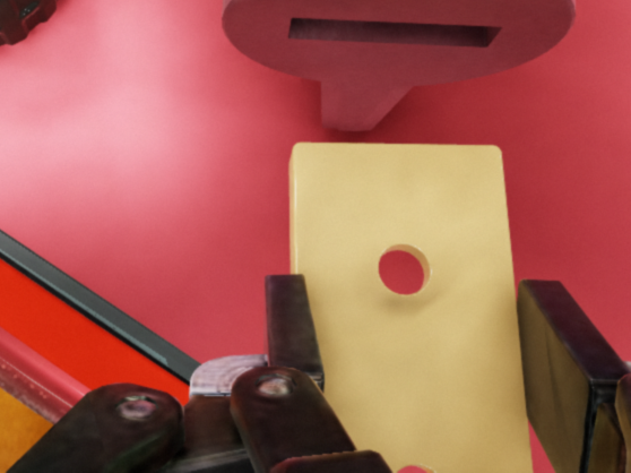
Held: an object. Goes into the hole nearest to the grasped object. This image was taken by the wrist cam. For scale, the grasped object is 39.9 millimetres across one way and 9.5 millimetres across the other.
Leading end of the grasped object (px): (392, 151)
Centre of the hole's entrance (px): (391, 33)
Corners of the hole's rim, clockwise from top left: (291, 17), (503, 26), (487, 47), (287, 38)
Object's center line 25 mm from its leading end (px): (399, 277)
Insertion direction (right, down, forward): [0.06, -0.97, 0.25]
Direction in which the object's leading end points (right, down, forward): [0.02, -0.94, 0.34]
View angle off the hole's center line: 68.0°
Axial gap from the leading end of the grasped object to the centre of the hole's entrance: 24.9 mm
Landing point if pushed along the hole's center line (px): (392, 32)

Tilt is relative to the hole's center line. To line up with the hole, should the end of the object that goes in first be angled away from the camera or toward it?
toward

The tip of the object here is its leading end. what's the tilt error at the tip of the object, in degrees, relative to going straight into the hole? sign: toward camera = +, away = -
-4.8°
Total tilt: 5.7°
